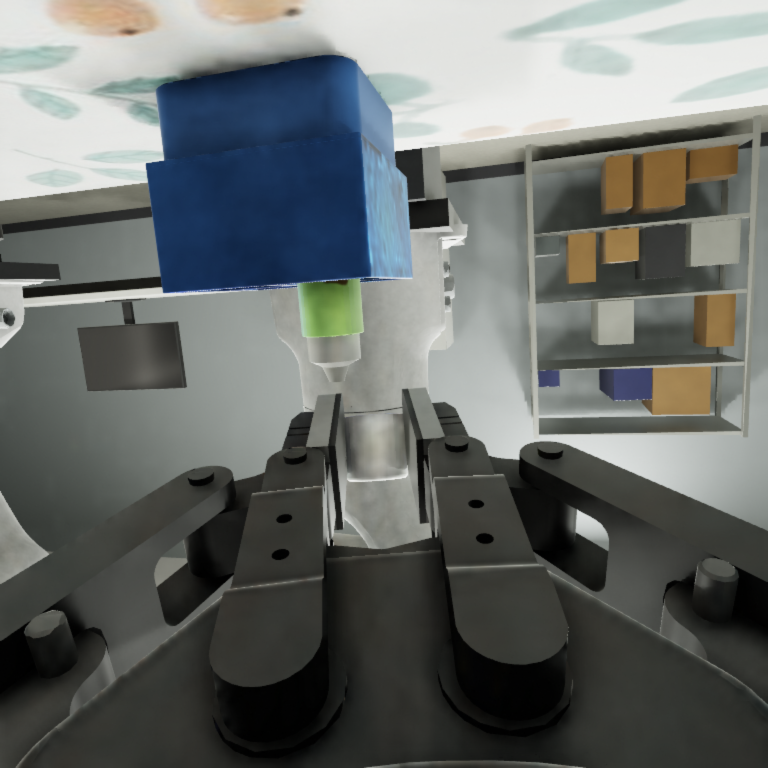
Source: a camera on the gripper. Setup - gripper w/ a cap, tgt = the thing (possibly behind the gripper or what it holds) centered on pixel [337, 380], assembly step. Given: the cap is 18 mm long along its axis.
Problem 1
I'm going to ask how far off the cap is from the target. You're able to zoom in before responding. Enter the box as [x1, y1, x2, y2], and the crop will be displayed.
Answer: [300, 360, 460, 520]
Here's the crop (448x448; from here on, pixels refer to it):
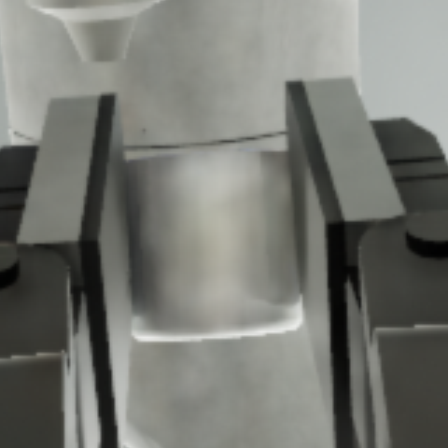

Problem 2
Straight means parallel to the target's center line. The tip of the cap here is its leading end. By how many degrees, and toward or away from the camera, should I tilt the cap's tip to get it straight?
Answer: 16 degrees, toward the camera.

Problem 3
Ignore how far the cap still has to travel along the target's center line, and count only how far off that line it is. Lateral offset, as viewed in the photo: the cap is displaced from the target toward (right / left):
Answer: Right

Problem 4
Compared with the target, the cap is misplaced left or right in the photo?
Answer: Right

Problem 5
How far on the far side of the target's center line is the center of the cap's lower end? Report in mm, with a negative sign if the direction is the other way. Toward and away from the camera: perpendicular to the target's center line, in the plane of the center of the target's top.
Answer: -2.4
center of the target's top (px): [103, 58]
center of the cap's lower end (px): [205, 157]
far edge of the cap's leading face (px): [202, 162]
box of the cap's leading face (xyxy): [120, 148, 289, 164]
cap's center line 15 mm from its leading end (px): [214, 301]
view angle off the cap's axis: 86°
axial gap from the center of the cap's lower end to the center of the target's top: 10.9 mm
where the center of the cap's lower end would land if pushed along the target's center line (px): [197, 54]
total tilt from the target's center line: 16°
